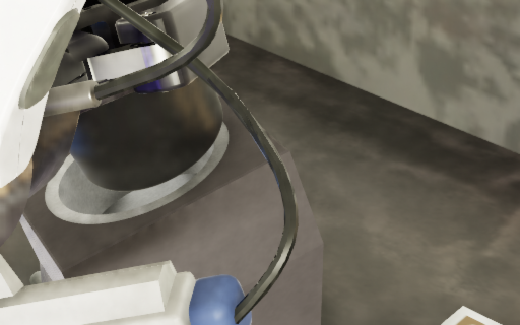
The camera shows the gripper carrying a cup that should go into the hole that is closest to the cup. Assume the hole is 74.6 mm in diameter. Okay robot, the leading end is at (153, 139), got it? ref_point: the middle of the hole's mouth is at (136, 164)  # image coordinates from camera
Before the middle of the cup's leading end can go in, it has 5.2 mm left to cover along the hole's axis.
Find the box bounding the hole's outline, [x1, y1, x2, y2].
[58, 117, 214, 214]

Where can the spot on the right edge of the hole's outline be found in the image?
(212, 131)

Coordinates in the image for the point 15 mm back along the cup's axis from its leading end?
(140, 115)

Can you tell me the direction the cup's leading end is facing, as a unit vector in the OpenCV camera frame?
[0.33, 0.71, 0.62]

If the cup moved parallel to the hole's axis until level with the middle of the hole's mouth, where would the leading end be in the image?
(157, 149)

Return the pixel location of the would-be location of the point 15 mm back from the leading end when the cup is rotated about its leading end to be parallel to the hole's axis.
(141, 112)

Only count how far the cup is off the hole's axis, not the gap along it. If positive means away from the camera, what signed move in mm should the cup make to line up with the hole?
-5.1 mm

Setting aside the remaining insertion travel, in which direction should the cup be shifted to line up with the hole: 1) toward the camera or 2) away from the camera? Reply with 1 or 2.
1

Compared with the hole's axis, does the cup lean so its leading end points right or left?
Right

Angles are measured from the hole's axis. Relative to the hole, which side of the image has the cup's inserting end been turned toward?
Right

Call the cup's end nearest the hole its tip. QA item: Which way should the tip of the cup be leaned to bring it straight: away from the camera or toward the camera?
The tip should be leaned 8° toward the camera.

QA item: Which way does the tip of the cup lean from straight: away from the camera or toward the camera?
The tip leans 8° away from the camera.
